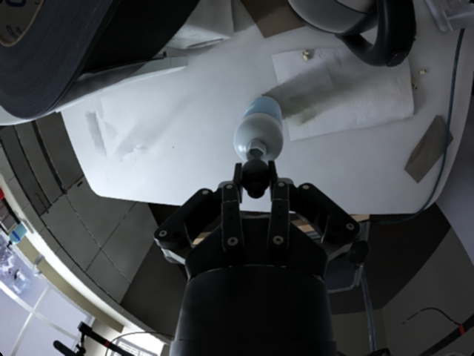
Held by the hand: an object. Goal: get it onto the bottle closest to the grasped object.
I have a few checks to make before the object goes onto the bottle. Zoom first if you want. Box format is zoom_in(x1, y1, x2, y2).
zoom_in(210, 100, 310, 200)
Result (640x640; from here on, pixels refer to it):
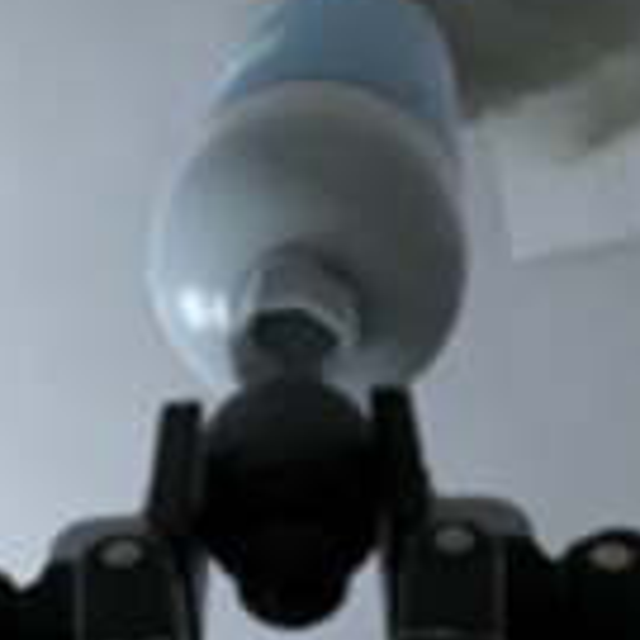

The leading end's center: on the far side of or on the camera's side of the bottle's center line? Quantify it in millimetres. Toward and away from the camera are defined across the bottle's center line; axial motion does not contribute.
Far side, 4 mm

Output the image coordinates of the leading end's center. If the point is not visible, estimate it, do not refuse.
(289, 449)

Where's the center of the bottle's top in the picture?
(289, 356)

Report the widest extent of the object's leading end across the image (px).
175 px

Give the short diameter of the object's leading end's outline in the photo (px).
148 px

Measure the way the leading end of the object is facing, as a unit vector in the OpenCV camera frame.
[0.06, -0.56, 0.83]

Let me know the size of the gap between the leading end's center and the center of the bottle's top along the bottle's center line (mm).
23 mm

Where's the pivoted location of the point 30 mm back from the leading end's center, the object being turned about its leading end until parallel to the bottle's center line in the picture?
(267, 561)

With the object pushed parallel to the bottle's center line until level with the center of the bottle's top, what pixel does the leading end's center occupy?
(302, 380)
